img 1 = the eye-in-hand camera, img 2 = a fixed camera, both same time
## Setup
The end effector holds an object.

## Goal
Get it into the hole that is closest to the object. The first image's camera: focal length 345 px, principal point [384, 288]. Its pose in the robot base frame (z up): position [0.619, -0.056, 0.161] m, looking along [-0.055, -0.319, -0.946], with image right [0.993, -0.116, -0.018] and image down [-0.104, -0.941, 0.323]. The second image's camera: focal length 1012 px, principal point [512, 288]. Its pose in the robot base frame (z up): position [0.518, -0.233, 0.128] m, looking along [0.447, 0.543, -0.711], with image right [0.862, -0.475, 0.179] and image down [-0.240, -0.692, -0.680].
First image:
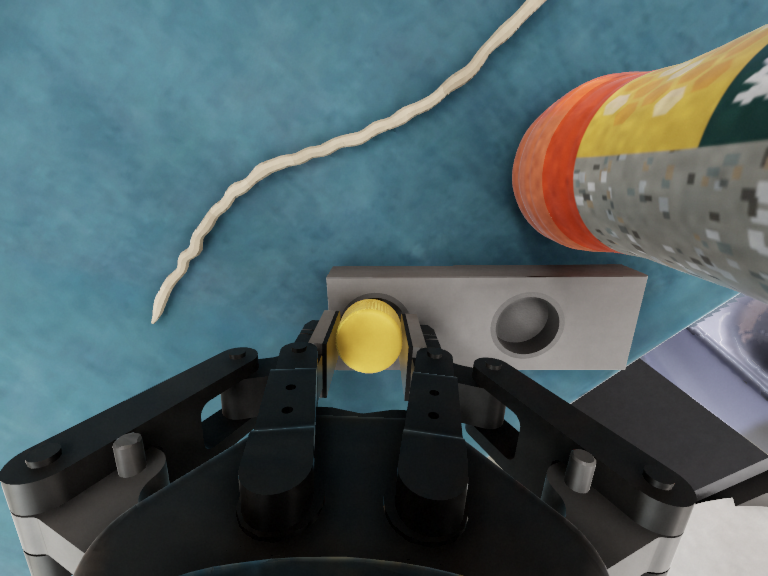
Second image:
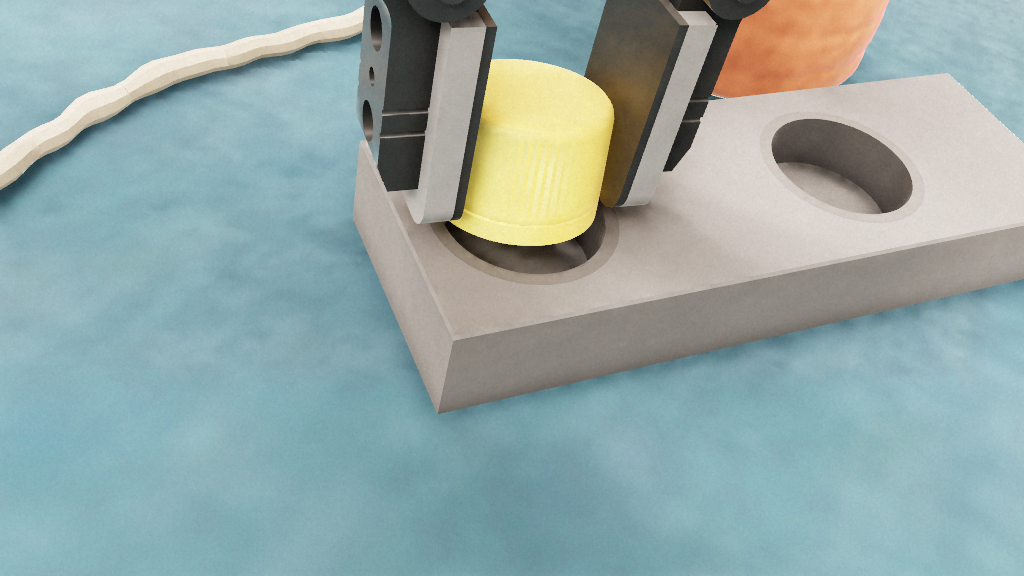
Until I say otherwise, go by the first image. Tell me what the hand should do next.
Tilt the object's rear end 10° away from the camera, pivoting on its leading end. Shift the object 2.4 mm right. Then push it straight in.
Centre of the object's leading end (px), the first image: [370, 329]
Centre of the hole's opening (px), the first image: [375, 327]
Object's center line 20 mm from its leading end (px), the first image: [369, 342]
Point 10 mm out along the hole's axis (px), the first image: [374, 336]
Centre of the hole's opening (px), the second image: [523, 213]
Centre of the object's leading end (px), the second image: [513, 198]
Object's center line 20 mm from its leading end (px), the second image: [530, 94]
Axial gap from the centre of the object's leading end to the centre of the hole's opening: 3.5 mm
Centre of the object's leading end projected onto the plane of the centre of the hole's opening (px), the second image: [510, 213]
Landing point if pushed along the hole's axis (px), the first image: [370, 326]
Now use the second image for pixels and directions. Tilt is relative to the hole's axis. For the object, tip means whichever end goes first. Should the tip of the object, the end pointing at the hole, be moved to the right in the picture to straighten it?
No
